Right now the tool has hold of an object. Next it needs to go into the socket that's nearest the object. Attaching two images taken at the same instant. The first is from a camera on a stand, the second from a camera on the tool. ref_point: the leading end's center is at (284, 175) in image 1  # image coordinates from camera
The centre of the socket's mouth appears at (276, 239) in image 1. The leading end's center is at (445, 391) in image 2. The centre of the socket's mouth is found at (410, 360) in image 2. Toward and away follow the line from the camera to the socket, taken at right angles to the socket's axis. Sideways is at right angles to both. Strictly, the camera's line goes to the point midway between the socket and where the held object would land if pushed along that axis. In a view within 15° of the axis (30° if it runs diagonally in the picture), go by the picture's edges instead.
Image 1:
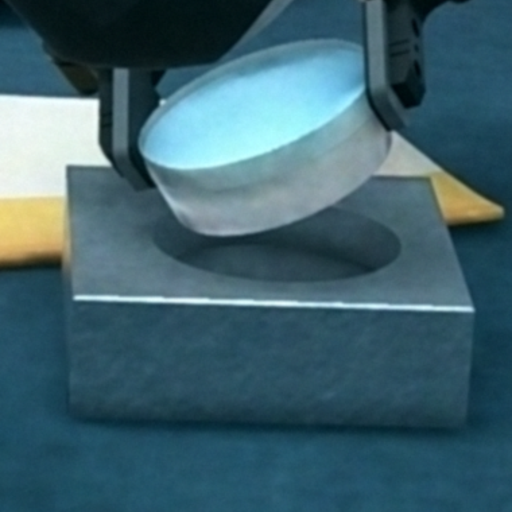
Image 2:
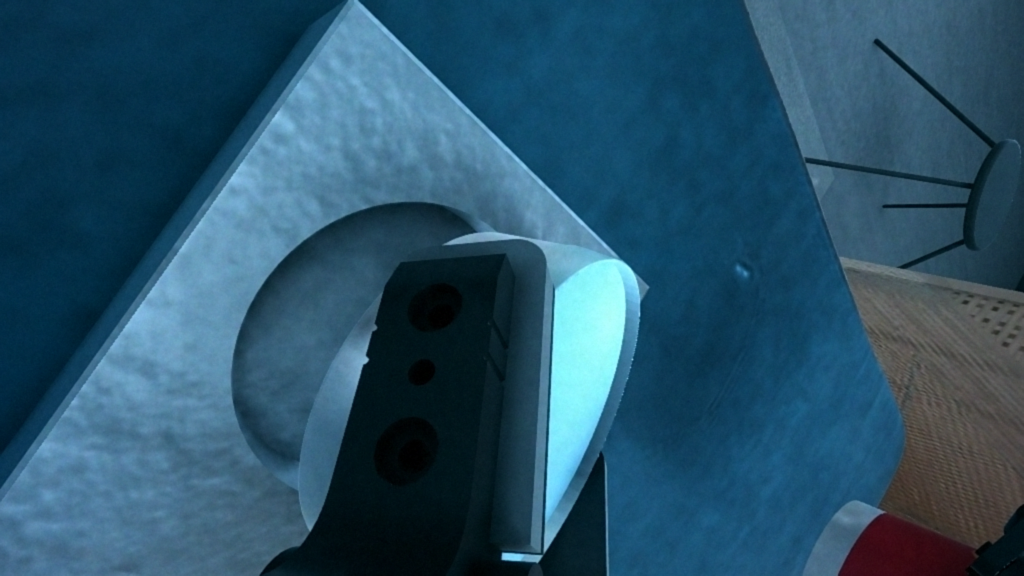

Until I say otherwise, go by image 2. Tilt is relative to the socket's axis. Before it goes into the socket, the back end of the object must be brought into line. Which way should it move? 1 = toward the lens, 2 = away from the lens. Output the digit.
1
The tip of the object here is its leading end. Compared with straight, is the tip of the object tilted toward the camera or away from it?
The tip is tilted 21.8° toward the camera.
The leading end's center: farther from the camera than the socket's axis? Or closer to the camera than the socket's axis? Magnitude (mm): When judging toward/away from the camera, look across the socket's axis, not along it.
closer, 1 mm
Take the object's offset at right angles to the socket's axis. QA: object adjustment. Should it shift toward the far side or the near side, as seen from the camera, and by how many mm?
Far side, 1 mm
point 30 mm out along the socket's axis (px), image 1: (281, 149)
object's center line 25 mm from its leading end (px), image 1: (257, 107)
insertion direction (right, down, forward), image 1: [-0.06, 0.94, 0.35]
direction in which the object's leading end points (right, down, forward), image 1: [0.33, 0.83, 0.45]
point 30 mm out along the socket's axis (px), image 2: (466, 413)
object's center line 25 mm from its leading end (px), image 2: (541, 447)
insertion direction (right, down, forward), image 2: [-0.55, -0.25, 0.80]
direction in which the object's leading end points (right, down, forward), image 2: [-0.81, -0.34, 0.48]
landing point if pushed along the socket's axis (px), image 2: (407, 355)
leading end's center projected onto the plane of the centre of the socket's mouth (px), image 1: (280, 240)
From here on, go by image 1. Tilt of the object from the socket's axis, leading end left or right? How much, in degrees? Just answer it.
right, 22.8°
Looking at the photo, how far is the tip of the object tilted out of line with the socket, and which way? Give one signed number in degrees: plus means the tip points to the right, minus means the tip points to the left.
22.8°
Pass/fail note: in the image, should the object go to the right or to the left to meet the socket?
To the left
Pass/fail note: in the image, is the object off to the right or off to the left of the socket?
Off to the right
